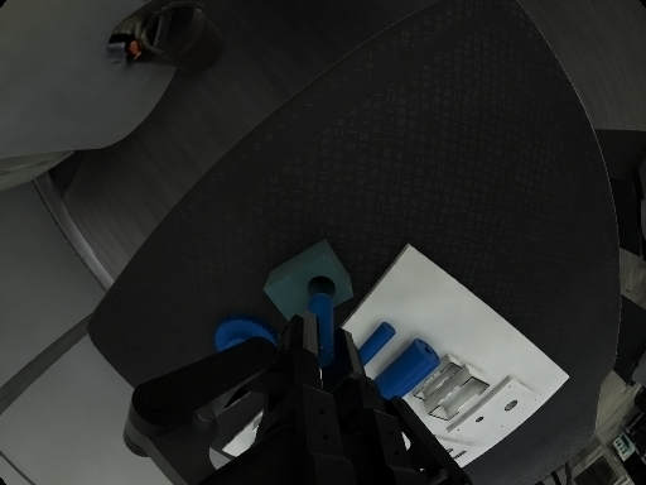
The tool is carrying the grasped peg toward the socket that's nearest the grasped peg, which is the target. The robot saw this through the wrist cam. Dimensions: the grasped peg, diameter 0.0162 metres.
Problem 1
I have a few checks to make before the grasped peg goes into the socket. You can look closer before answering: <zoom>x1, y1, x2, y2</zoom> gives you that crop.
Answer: <zoom>250, 240, 380, 370</zoom>
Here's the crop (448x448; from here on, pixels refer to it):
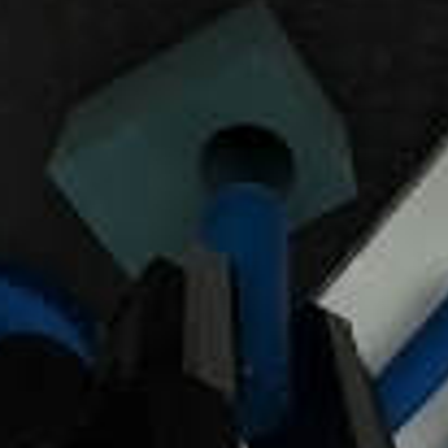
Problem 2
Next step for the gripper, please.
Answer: Tilt the grasped peg's tail end 6° to the near side, pivoting on its leading end. Move the grasped peg 4.0 mm to the near side. Then slide it straight in.
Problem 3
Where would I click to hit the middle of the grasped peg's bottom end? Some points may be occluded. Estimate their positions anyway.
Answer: (244, 215)
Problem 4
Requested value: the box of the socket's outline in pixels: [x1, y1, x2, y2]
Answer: [196, 124, 295, 211]
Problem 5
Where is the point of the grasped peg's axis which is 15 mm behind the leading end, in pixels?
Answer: (242, 265)
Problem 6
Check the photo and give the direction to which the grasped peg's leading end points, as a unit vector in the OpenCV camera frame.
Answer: [0.02, -0.40, 0.92]
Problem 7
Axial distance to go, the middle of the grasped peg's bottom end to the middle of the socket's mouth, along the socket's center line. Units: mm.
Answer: 11.8 mm
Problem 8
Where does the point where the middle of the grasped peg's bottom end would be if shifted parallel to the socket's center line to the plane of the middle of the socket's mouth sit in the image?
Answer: (245, 186)
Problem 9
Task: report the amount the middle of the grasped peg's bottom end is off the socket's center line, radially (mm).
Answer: 4.0
